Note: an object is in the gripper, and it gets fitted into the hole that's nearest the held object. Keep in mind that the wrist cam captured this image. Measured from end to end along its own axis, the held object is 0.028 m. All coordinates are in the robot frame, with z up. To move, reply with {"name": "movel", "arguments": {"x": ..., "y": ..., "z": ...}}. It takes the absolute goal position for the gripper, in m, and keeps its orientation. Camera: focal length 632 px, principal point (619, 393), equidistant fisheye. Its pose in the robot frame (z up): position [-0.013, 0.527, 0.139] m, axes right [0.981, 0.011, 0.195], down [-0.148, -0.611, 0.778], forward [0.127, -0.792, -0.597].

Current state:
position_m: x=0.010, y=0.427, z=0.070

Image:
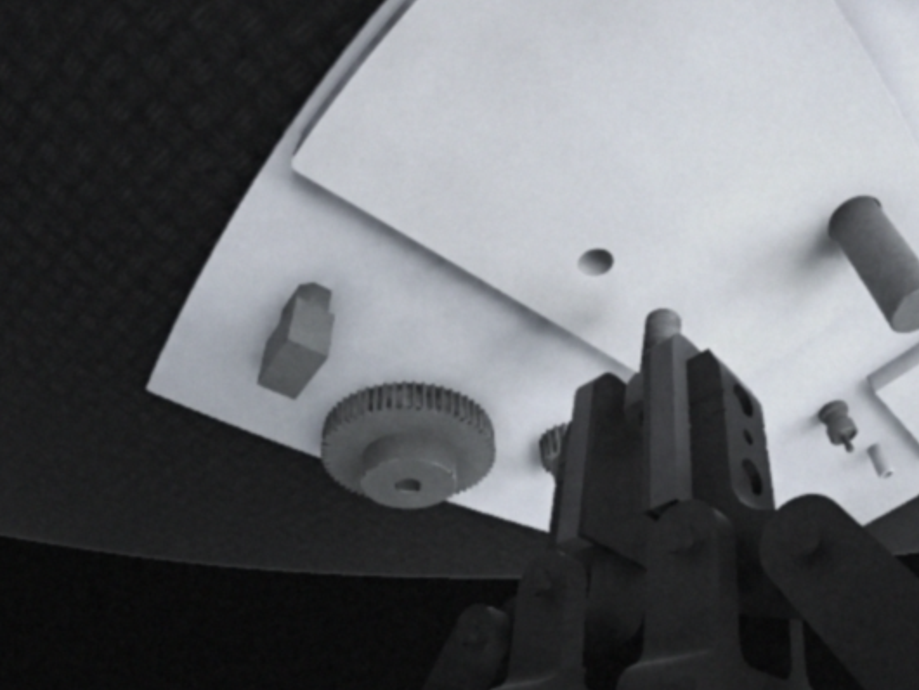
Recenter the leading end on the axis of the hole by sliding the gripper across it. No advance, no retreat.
{"name": "movel", "arguments": {"x": -0.001, "y": 0.424, "z": 0.070}}
